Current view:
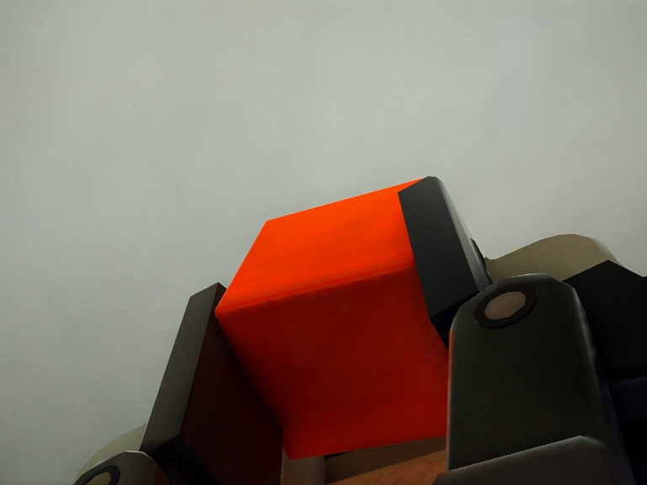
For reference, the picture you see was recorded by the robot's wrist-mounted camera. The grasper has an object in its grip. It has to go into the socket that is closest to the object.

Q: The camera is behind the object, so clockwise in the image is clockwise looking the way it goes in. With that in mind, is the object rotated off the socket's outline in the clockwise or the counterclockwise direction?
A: It's rotated off in the clockwise direction.
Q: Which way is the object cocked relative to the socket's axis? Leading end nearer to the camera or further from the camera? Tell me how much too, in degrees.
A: Further, 5°
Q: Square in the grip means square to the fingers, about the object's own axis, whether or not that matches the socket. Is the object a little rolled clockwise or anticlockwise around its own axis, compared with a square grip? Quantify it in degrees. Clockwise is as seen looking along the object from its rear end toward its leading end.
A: Clockwise, 10°
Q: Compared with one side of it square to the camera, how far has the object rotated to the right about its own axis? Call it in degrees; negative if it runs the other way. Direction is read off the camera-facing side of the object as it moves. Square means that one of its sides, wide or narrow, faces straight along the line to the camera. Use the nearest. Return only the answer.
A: -19
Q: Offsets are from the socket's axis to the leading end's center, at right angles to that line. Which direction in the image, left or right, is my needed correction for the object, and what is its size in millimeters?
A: Left, 3.3 mm
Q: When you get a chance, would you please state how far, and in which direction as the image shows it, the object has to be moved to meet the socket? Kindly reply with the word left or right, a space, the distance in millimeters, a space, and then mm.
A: left 3.3 mm
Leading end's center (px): (387,386)
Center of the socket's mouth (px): (375,408)
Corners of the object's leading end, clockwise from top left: (321,350), (474,319), (476,434), (287,463)
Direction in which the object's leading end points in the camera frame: [0.34, 0.86, 0.38]
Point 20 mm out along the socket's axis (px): (335,307)
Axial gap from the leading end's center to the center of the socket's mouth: 3.4 mm
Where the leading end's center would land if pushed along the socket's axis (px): (394,402)
